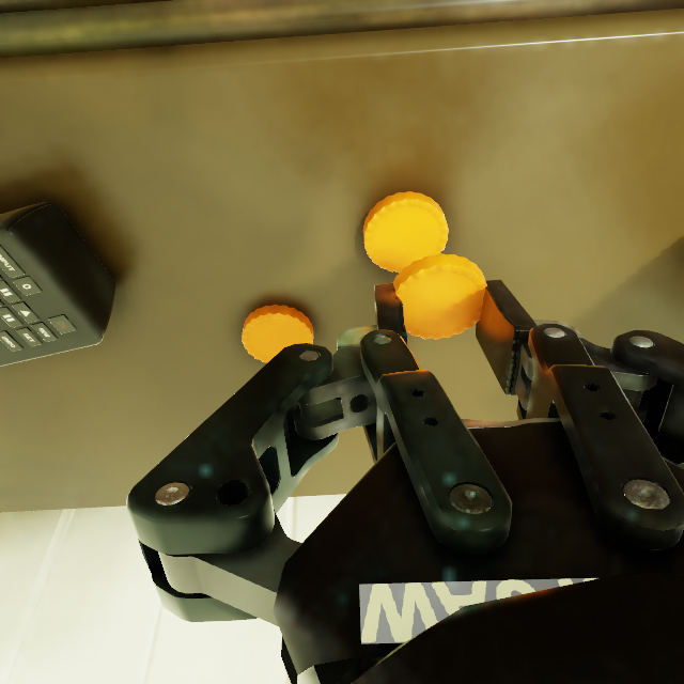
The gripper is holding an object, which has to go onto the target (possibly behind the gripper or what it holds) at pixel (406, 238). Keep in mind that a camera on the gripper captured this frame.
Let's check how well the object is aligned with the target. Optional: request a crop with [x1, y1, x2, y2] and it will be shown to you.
[280, 140, 520, 380]
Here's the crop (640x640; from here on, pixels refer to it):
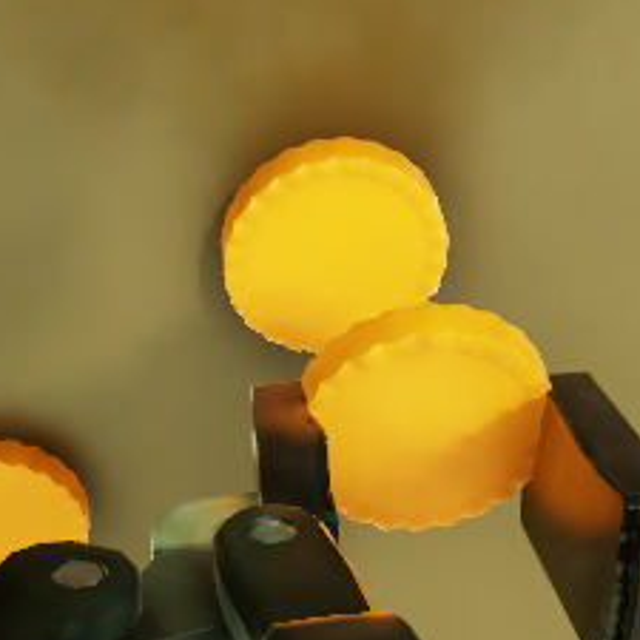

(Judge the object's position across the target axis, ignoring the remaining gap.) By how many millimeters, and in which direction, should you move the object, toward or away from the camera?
3.6 mm toward the camera

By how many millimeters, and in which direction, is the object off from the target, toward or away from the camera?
3.6 mm away from the camera
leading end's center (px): [417, 405]
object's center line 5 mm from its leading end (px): [423, 431]
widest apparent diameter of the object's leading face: 258 px
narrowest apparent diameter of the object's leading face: 191 px
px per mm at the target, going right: 7.1
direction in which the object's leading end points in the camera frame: [0.00, -0.71, 0.70]
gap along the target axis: 31.1 mm
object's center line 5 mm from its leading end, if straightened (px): [424, 430]
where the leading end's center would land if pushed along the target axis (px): [381, 271]
